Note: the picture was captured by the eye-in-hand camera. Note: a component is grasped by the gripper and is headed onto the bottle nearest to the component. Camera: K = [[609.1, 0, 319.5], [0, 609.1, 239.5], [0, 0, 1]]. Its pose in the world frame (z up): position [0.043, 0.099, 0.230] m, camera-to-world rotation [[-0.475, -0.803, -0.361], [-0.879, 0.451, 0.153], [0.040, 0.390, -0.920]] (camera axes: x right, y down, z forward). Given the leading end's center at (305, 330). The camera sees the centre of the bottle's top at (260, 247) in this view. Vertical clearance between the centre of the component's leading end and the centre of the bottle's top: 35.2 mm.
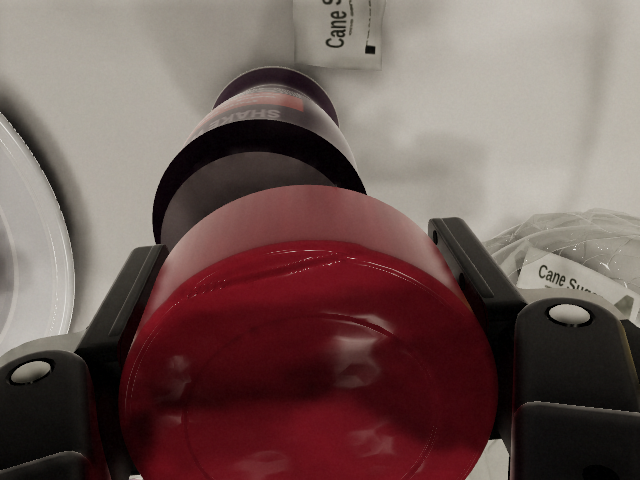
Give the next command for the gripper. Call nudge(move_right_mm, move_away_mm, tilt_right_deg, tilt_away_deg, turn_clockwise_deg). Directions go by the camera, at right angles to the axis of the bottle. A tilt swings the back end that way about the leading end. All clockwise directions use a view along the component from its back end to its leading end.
nudge(-9.0, 1.3, -1, -1, 0)

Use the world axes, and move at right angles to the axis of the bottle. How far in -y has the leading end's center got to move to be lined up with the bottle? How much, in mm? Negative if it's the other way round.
-8

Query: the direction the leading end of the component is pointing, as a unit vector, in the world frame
[0.02, 0.01, -1.00]

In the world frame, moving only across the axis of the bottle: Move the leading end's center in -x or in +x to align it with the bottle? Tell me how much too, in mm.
+x, 4 mm

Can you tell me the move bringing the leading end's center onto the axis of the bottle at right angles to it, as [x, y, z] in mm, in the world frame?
[3.7, 8.3, 0.0]

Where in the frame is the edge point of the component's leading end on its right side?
(456, 334)

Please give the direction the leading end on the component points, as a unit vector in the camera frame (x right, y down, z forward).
[-0.06, -0.40, 0.91]

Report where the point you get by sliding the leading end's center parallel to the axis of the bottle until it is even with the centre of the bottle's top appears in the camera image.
(302, 244)
